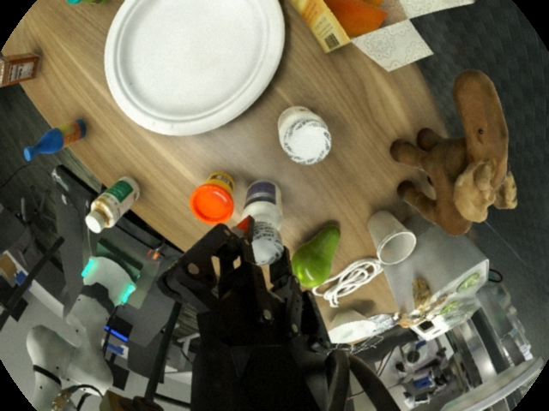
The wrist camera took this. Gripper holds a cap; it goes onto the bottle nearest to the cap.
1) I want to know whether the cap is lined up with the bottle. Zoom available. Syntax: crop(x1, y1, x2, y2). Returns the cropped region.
crop(220, 180, 320, 280)
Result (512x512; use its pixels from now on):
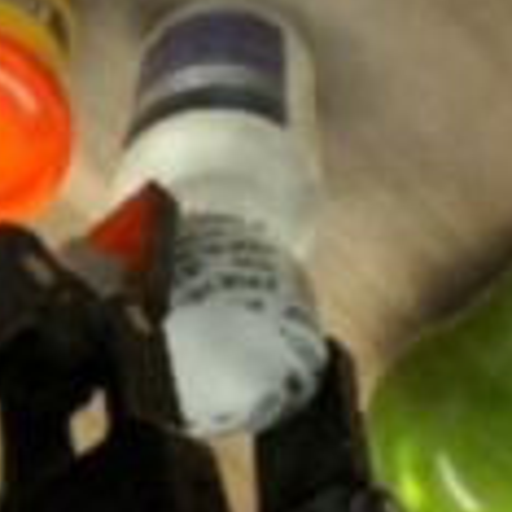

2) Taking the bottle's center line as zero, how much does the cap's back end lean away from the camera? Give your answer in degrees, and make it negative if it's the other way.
-1

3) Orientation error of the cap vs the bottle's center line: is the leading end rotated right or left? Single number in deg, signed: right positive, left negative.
0

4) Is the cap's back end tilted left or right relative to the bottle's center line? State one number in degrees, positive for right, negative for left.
0

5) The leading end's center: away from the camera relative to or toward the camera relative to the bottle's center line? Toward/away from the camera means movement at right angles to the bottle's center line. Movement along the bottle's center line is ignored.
toward

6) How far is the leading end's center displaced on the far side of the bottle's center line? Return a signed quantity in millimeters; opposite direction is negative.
-5.0
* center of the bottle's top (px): (213, 271)
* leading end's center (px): (213, 300)
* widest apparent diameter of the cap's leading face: 203 px
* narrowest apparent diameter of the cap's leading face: 155 px
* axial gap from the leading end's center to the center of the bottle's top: 14.9 mm
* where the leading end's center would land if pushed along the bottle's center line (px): (215, 251)
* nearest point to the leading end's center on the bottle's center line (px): (211, 320)
